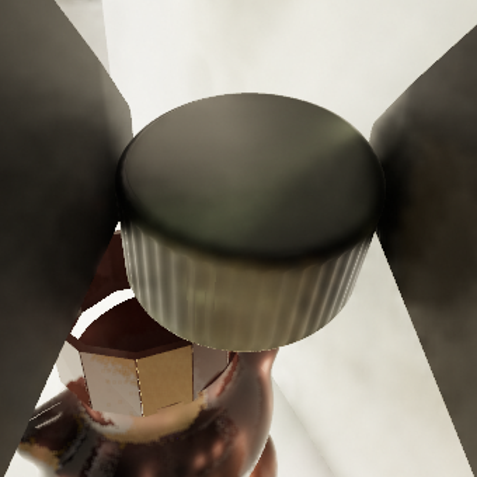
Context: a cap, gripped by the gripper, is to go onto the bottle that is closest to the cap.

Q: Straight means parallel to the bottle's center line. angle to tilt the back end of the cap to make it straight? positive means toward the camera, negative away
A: -11.0°
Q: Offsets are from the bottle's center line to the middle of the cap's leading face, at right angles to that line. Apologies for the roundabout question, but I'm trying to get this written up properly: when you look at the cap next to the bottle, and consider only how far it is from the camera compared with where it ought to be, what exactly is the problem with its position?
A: It's too close to the camera
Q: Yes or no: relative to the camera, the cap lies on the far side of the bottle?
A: No
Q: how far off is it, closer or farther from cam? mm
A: closer, 4 mm
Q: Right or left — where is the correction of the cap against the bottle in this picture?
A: Left
